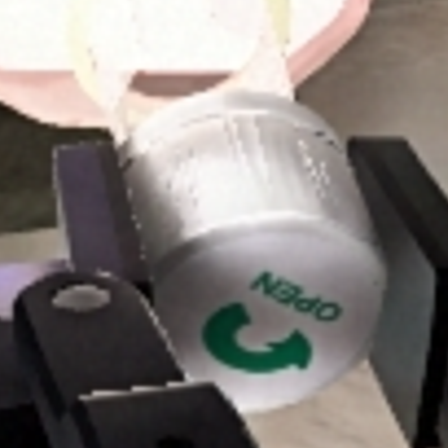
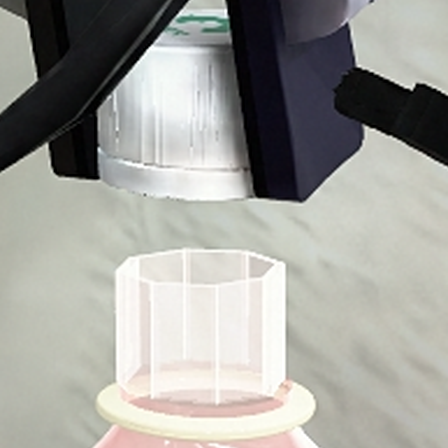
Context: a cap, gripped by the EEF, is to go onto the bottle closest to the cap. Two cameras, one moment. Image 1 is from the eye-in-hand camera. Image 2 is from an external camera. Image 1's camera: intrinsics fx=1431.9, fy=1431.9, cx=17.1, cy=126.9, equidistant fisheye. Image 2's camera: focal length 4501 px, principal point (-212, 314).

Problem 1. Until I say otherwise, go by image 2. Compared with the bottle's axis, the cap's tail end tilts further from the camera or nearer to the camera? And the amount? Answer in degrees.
0 degrees
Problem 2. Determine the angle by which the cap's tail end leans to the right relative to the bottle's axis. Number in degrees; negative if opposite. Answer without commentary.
-1
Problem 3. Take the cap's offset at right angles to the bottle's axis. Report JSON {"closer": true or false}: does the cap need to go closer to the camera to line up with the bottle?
{"closer": true}
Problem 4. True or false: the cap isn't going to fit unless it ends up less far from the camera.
True
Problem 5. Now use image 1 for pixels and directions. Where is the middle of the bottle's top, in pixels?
(202, 111)
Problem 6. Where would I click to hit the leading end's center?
(222, 194)
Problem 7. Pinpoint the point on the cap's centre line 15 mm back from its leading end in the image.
(242, 275)
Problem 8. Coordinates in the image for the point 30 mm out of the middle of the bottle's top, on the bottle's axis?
(237, 265)
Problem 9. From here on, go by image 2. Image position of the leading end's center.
(205, 180)
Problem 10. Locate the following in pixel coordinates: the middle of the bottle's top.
(199, 267)
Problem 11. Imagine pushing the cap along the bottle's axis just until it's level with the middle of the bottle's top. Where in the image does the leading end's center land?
(206, 260)
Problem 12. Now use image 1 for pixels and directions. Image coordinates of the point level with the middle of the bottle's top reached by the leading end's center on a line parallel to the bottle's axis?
(209, 135)
